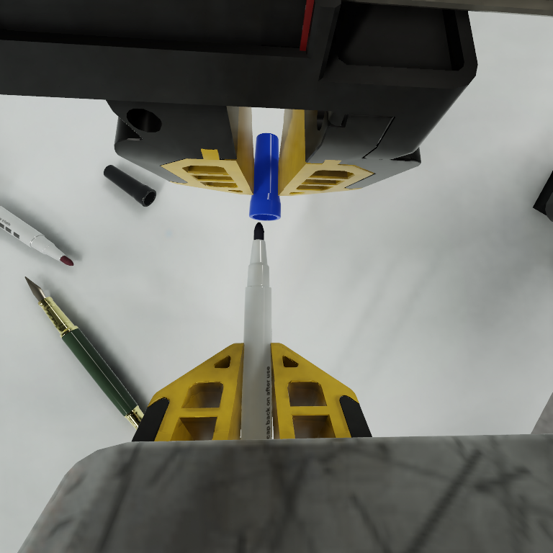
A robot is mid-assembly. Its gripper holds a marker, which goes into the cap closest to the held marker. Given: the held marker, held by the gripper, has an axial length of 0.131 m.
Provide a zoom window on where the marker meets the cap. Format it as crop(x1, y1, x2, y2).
crop(210, 190, 310, 290)
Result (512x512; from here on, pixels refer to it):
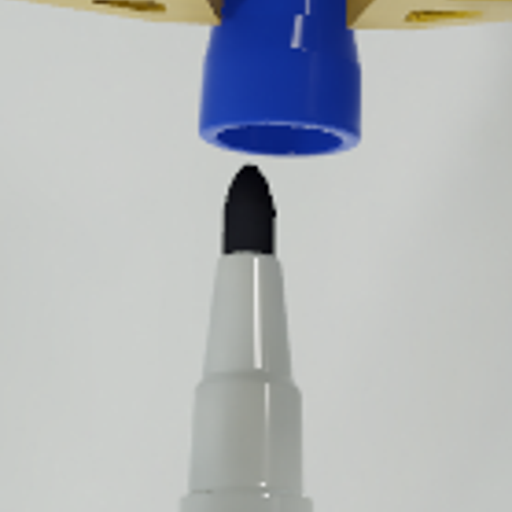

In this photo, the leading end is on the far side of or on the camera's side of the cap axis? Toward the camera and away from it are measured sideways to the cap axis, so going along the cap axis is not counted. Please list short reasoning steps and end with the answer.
Leading end at (249, 165), cap at (279, 140)
Gap along the axis ≈ 1.7 mm
Pushed straight in, it lands at (250, 145)
Its miss has a component of 5.9 px away from the camera
Scale that way ≈ 2.6 px/mm
Offset = 5.9 / 2.6 = 2.3 mm
Answer: Far side

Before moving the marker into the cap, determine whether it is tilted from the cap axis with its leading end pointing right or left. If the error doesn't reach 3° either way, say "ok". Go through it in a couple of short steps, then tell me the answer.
Leading end at (249, 165)
20 mm back along its center line: (247, 392)
If it were straight, that would be at (242, 397)
The difference has a component of 4.8 px right
At about 11.8 px/mm, that's 4.8 / 11.8 = 0.4 mm
Its tail end leans asin(0.4 / 20) = 1° that way, so its leading end points left
Answer: ok

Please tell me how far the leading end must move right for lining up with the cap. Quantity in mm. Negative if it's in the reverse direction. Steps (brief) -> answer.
Leading end at (249, 165), cap at (279, 140)
Gap along the axis ≈ 1.7 mm
Pushed straight in, it lands at (250, 145)
Its miss has a component of 29.3 px left
Scale that way ≈ 11.71 px/mm
Offset = 29.3 / 11.71 = 2.5 mm
Answer: +2.5

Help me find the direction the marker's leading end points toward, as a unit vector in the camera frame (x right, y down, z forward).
[0.00, -0.98, 0.17]

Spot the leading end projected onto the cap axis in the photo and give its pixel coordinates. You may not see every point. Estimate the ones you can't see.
(279, 161)
